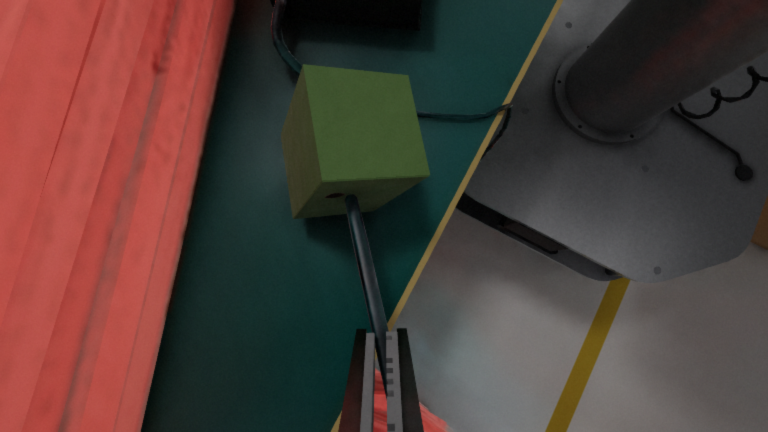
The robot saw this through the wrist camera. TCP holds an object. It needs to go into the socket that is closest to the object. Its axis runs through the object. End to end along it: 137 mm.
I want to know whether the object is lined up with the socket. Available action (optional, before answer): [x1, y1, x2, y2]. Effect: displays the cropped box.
[310, 160, 420, 270]
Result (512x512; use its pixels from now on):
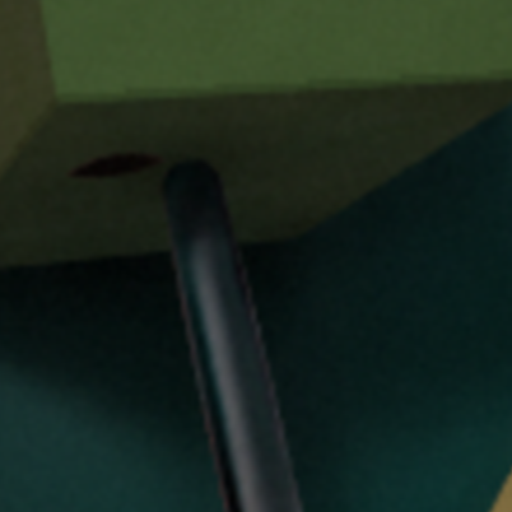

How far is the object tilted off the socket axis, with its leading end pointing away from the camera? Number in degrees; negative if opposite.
+4

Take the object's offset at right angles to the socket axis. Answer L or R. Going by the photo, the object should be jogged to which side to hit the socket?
L

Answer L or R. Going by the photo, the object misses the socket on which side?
R

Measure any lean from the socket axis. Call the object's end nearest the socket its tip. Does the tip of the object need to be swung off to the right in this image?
Yes.

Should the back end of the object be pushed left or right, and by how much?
Left, 2°

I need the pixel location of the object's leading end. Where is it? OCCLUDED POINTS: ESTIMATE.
(187, 166)

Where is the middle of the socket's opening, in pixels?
(115, 166)

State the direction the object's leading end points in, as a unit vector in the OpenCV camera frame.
[-0.23, -0.95, 0.23]

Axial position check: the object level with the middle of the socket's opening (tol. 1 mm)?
yes

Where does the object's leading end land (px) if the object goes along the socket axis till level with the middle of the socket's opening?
(186, 160)
